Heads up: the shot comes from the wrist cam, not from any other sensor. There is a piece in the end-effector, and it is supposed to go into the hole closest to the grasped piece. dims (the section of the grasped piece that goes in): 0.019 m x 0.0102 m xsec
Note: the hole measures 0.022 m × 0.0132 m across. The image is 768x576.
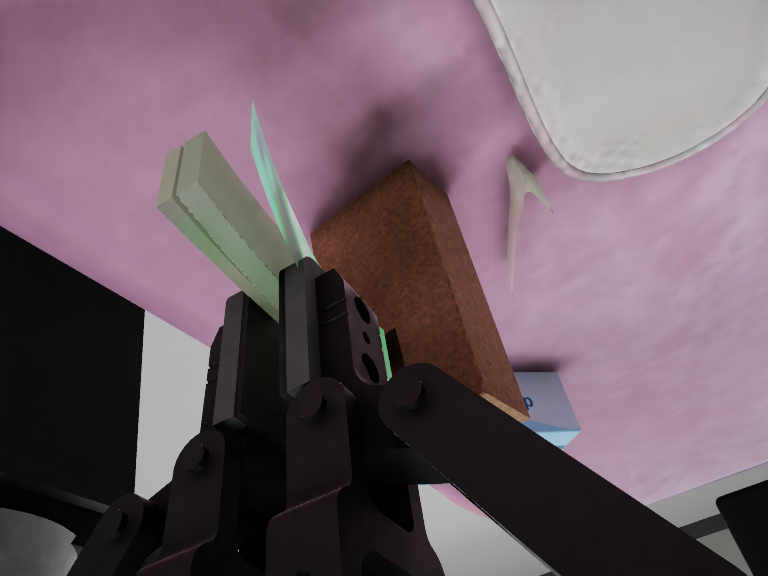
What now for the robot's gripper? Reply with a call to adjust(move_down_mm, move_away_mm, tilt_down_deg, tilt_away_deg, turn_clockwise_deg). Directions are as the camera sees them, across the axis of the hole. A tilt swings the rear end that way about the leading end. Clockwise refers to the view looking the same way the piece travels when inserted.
adjust(0.3, 1.8, 13, 1, 1)

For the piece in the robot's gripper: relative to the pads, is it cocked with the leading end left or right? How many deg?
Left, 1 deg

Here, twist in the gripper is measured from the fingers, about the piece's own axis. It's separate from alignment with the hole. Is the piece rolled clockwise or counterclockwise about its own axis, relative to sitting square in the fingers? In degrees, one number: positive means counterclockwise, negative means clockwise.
1

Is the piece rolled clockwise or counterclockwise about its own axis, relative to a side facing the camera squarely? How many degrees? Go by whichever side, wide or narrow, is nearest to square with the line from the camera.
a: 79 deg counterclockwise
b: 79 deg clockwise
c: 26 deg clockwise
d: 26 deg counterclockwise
c
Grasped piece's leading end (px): (373, 362)
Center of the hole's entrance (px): (385, 369)
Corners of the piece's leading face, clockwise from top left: (355, 343), (383, 330), (393, 382), (362, 396)
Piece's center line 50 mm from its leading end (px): (263, 247)
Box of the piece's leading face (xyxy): [355, 330, 393, 396]
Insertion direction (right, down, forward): [0.62, 0.40, 0.68]
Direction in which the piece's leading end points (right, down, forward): [0.48, 0.59, 0.65]
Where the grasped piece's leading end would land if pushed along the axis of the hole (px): (389, 370)
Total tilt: 13 deg
